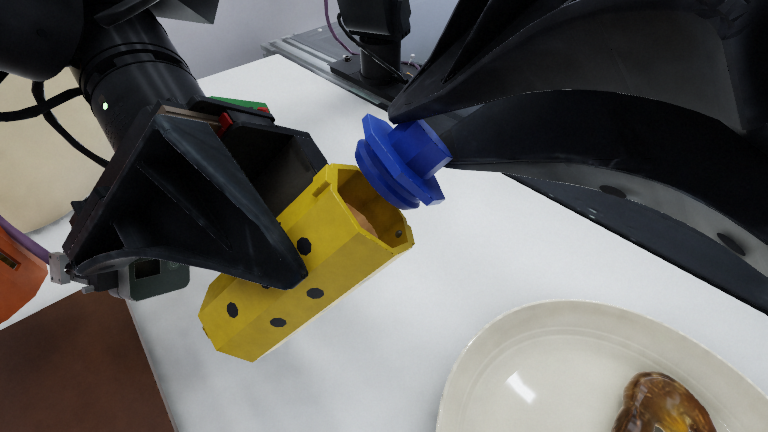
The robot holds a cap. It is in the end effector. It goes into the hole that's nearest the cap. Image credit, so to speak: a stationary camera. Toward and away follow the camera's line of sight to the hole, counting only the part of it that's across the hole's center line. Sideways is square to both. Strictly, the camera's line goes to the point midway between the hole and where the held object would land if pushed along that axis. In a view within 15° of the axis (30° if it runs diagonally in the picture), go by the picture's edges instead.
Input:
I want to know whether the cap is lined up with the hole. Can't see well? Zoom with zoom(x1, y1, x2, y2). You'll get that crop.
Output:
zoom(300, 130, 470, 300)
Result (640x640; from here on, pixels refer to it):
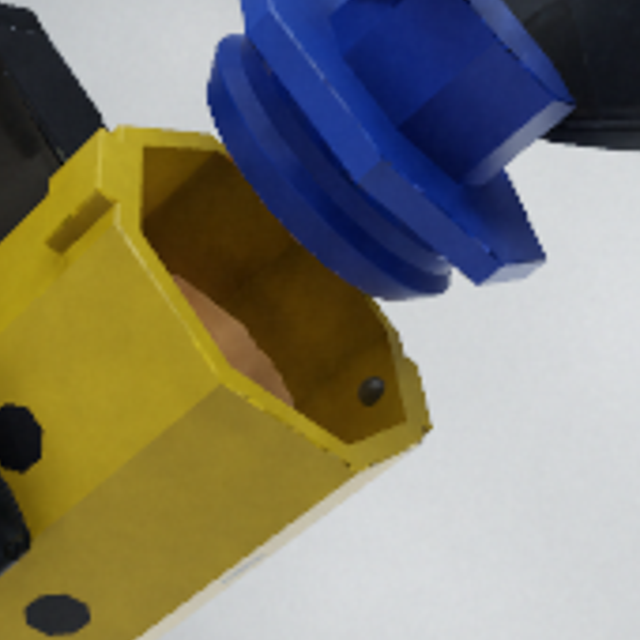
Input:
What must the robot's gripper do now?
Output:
Swing the cap's tail end 2° nearer to the camera, pivoting on its leading end. Move the cap 6 mm toward the bottom of the picture and 11 mm nearer to the camera. Then guide it straight in.
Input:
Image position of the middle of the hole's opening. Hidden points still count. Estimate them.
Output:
(278, 287)
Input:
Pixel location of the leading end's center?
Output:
(312, 186)
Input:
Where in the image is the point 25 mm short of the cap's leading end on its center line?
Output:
(473, 43)
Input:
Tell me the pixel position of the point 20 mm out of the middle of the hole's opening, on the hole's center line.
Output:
(409, 175)
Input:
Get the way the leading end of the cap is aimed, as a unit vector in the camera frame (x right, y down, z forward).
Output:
[-0.72, 0.60, 0.36]
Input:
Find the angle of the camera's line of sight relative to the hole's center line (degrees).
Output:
67°
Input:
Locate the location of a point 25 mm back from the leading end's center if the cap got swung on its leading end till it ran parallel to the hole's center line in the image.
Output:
(472, 44)
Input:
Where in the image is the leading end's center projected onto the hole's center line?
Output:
(321, 250)
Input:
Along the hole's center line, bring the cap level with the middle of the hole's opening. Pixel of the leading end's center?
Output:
(271, 222)
